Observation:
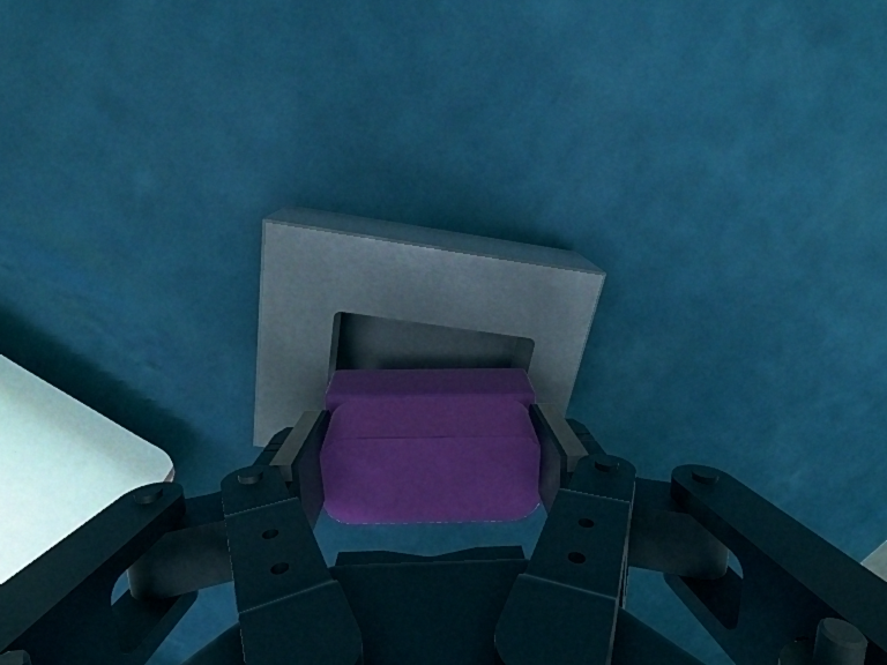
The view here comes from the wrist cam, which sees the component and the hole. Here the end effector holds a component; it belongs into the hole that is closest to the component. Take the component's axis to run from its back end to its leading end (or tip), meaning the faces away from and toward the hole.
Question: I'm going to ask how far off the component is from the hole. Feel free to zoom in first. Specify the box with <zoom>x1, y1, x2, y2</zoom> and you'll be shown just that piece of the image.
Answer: <zoom>250, 250, 610, 610</zoom>
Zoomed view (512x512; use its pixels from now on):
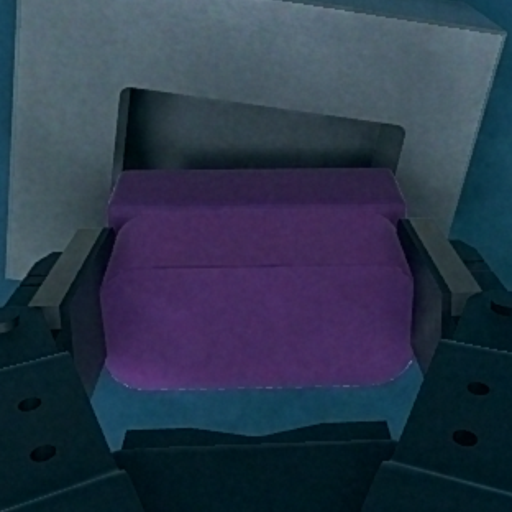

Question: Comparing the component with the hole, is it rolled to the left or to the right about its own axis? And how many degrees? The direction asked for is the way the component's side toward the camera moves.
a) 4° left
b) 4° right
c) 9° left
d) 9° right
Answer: c

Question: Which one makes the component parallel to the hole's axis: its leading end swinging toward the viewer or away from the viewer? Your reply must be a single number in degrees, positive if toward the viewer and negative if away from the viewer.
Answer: 0

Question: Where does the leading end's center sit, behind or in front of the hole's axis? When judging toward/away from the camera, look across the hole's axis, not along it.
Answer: Behind

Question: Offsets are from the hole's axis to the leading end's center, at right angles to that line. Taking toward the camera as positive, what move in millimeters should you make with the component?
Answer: 13 mm

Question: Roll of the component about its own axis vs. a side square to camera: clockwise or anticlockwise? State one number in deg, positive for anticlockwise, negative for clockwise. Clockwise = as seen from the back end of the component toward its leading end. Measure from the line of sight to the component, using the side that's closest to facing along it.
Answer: -1

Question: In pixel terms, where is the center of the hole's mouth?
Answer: x=255, y=173

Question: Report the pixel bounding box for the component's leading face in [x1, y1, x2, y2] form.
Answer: [117, 167, 393, 286]

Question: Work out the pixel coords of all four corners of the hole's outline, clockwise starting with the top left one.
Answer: x=120, y=85, x=407, y=126, x=375, y=252, x=107, y=220

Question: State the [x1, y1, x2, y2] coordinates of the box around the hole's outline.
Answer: [107, 85, 407, 252]

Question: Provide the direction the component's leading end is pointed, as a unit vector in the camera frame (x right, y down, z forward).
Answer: [-0.04, -0.37, 0.93]

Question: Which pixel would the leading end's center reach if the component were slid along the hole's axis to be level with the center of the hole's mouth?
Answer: x=256, y=221

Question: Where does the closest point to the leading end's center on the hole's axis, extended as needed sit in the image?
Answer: x=255, y=180
